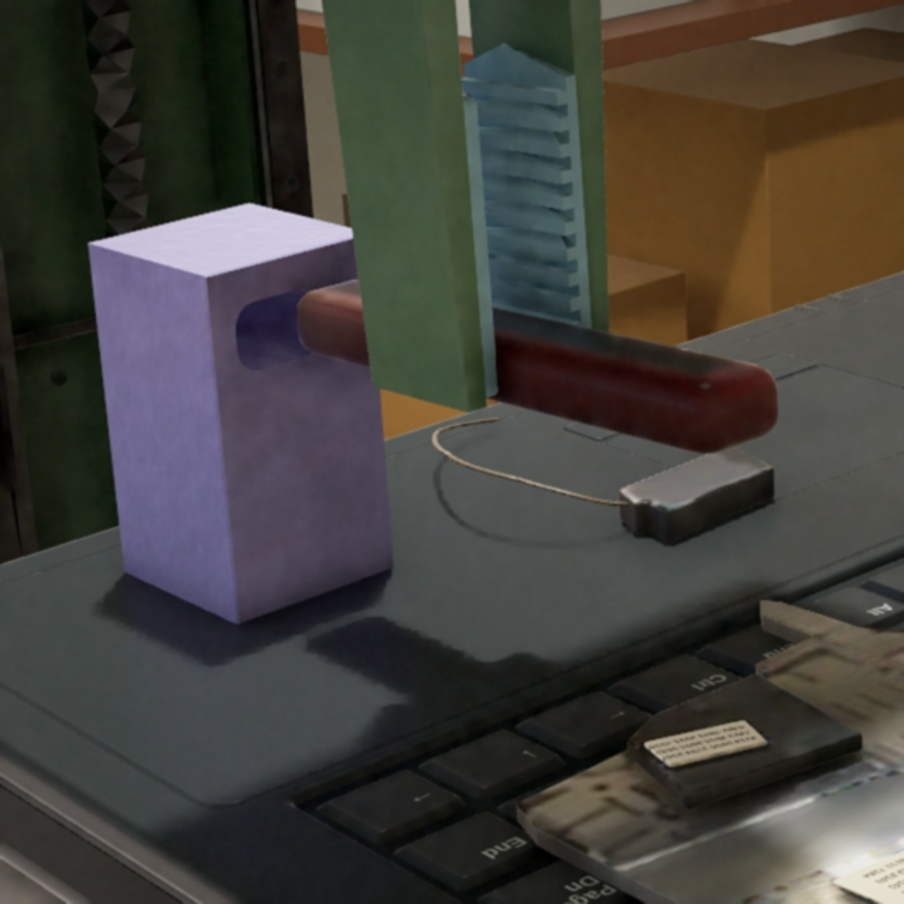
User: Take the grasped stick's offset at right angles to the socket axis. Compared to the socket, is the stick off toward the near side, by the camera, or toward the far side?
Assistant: Toward the far side, 5.9 mm.
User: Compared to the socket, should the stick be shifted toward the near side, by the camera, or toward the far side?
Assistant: Toward the near side, 5.9 mm.
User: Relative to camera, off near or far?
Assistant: Far
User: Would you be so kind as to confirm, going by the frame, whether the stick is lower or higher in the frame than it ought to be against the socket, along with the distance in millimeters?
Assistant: Higher, 4.9 mm
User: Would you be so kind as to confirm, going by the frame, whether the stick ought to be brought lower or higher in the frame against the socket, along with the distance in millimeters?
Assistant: Lower, 4.9 mm
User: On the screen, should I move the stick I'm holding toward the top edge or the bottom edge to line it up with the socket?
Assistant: bottom
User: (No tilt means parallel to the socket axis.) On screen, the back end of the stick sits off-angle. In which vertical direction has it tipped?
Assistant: Up
